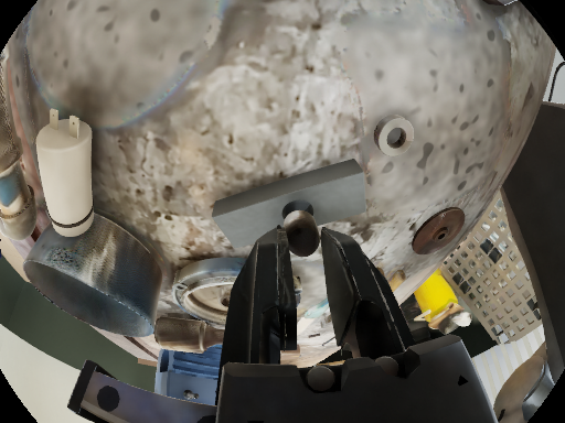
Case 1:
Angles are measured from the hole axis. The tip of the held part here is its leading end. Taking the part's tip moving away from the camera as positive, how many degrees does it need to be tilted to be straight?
-19°
